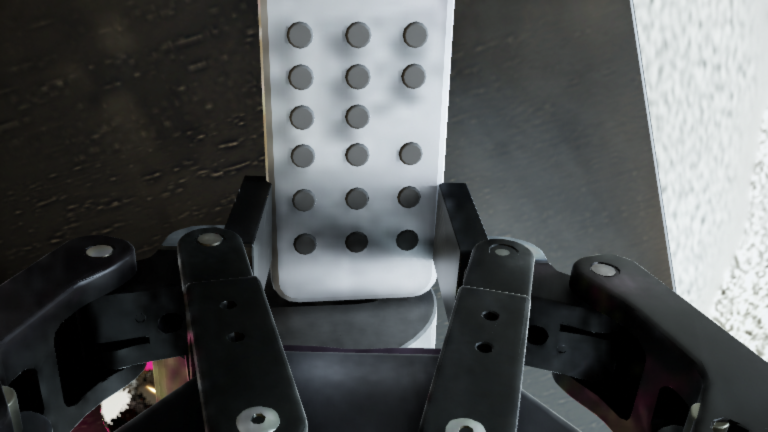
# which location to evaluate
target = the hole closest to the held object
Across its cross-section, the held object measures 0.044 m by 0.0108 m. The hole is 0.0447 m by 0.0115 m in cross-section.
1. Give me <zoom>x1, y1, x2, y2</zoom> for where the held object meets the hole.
<zoom>120, 0, 540, 420</zoom>
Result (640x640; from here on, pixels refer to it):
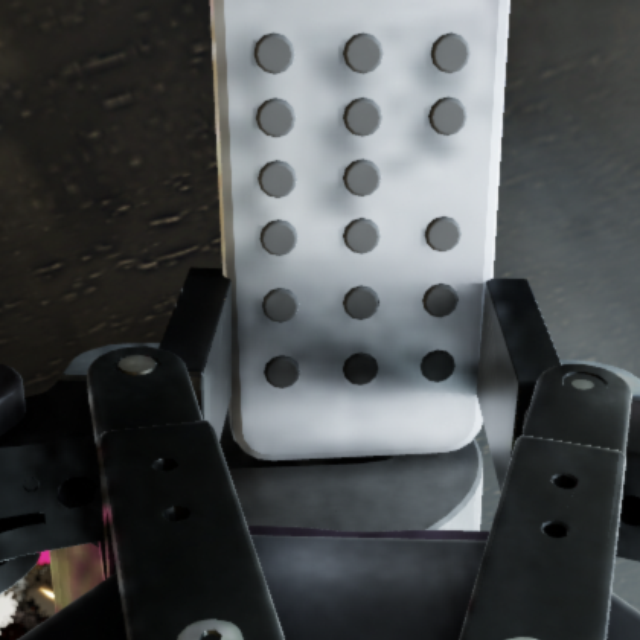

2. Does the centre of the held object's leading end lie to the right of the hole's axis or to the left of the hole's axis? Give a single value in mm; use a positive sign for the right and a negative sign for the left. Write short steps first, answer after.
Leading end at (357, 446), hole at (267, 452)
Gap along the axis ≈ 0.9 mm
Pushed straight in, it lands at (357, 451)
Its miss has a component of 89.9 px to the right
Scale that way ≈ 5.66 px/mm
Offset = 89.9 / 5.66 = 15.9 mm
So: 15.9

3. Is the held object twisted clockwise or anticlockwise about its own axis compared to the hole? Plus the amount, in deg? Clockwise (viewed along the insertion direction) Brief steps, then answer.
Across its leading end, its midline runs from (248, 451) to (463, 441)
Matched to the hole, that would run from (248, 451) to (463, 441)
So it's rolled about 0°
So: 0 deg

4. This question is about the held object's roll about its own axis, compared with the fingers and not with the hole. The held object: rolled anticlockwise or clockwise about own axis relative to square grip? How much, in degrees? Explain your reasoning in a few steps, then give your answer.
Across its leading end, its midline runs from (248, 451) to (463, 441)
Square in the fingers, that would run from (248, 446) to (464, 446)
So it's rolled about 5° anticlockwise
So: Anticlockwise, 5 deg

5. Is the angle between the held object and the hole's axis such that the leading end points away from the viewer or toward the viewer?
Away

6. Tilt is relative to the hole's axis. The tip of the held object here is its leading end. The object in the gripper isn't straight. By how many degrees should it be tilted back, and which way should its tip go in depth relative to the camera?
4°, tip toward the camera

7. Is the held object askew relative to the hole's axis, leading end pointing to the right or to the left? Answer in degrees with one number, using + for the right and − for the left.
0
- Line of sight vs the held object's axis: 59 deg
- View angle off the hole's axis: 63 deg
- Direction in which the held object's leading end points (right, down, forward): [-0.02, 0.91, 0.42]
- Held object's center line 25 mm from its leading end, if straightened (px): (358, 313)
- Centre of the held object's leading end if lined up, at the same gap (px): (267, 447)
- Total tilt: 4 deg
